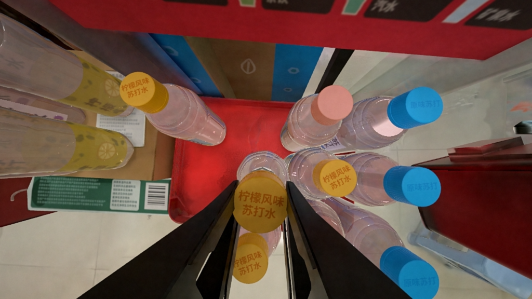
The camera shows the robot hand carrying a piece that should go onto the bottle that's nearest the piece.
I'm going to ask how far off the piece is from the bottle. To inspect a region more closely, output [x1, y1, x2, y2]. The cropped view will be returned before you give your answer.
[210, 150, 310, 250]
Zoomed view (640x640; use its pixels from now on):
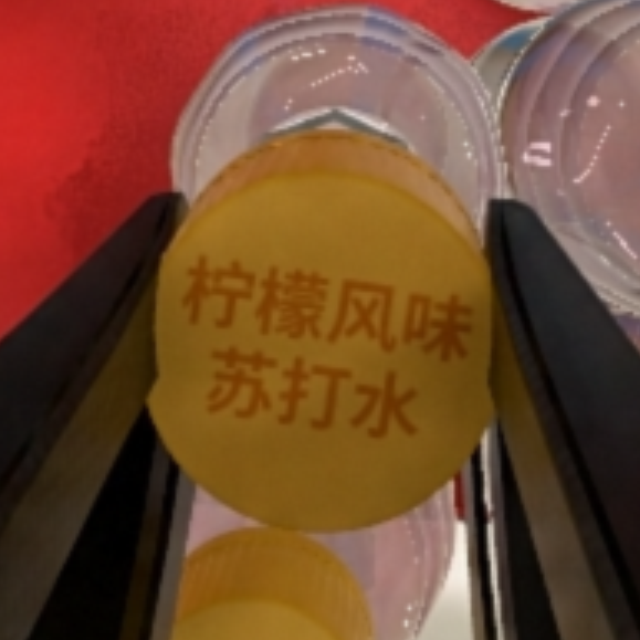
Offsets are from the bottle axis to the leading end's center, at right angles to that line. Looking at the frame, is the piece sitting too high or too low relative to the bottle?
Too low
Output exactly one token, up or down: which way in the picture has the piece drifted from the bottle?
down
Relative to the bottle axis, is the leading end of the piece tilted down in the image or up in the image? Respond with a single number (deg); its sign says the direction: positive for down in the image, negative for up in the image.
-5
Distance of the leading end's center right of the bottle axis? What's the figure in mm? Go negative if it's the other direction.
0.4
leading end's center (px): (328, 287)
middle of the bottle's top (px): (331, 212)
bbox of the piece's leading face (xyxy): [170, 129, 486, 444]
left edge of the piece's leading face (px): (169, 286)
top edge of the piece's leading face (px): (328, 128)
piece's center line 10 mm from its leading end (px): (324, 319)
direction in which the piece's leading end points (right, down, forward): [0.00, -0.01, 1.00]
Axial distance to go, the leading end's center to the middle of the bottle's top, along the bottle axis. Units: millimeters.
Hard to tell from nearly end-on: roughly 20 to 34 mm. A look from the side would settle it.
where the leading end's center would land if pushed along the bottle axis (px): (334, 241)
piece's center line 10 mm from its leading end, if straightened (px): (324, 309)
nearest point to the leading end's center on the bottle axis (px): (324, 250)
